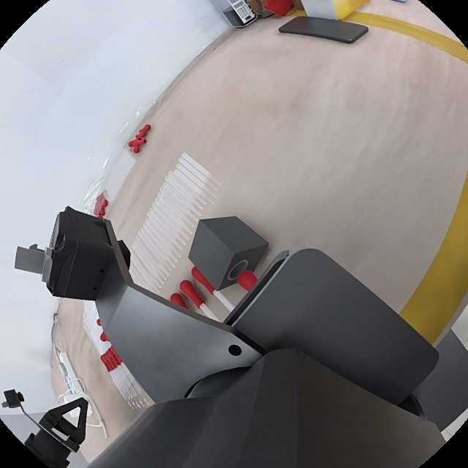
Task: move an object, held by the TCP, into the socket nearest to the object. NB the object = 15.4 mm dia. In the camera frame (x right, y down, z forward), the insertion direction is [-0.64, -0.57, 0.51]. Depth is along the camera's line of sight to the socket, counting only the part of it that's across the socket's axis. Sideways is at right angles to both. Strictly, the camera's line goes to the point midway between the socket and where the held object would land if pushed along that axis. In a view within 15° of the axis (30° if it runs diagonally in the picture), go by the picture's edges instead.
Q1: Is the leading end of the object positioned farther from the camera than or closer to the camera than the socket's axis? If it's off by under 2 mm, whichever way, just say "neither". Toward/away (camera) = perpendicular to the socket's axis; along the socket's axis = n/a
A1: farther
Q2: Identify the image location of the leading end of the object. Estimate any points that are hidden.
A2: (241, 273)
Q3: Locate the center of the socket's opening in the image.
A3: (238, 270)
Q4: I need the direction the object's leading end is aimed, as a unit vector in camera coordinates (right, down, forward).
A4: [-0.60, -0.53, 0.60]
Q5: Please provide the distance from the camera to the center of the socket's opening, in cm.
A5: 16.8 cm
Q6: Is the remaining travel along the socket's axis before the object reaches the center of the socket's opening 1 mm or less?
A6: yes
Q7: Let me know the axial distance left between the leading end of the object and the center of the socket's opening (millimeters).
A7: 0.9 mm
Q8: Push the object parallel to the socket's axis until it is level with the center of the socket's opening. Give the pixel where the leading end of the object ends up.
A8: (240, 272)
